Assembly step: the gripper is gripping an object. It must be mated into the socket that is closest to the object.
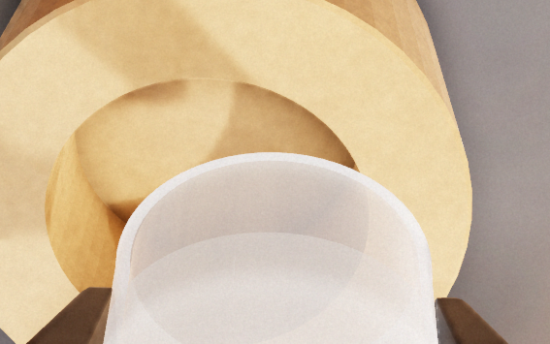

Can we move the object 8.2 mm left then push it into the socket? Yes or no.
No. Tilt the object's rear end 8° toward the camera, pivoting on its leading end. Then make that move, and push it straight in.
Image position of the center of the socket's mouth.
(207, 221)
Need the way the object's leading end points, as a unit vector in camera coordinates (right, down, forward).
[0.02, -0.54, 0.84]
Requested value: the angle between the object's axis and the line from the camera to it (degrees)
45
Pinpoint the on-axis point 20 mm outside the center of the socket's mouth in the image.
(194, 332)
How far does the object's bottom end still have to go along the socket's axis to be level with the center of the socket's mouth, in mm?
10.0 mm
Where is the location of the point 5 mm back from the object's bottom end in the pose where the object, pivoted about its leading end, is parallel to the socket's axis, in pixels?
(273, 301)
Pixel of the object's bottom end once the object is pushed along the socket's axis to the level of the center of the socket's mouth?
(274, 221)
